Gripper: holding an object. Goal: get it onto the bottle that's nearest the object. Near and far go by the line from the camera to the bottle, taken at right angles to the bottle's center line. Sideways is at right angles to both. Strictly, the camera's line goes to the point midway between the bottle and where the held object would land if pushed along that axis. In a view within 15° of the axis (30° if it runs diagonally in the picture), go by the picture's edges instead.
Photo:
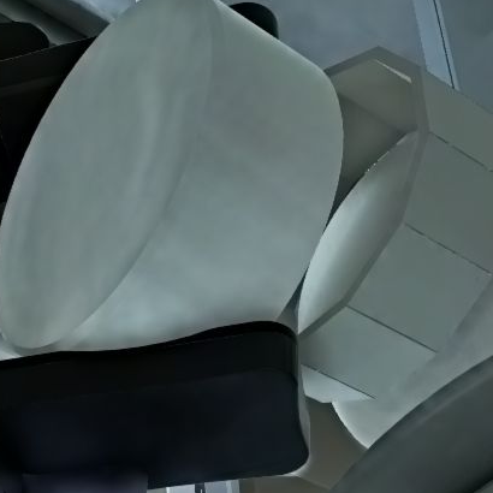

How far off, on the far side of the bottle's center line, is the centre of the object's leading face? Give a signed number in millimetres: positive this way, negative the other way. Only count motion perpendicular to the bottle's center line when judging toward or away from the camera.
4.4
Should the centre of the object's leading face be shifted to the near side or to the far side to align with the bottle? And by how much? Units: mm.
Near side, 4.4 mm
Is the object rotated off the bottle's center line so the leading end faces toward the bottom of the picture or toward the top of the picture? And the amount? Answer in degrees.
Down, 1 deg
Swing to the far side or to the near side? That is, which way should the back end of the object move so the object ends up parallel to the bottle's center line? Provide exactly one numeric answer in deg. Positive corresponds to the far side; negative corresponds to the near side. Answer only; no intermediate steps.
1
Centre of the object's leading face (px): (208, 241)
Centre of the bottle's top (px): (302, 209)
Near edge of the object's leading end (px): (295, 294)
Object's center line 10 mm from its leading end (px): (145, 206)
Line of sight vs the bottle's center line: 58 deg
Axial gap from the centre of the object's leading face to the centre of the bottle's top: 7.0 mm
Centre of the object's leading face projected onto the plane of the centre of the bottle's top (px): (251, 264)
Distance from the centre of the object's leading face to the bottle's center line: 9.3 mm
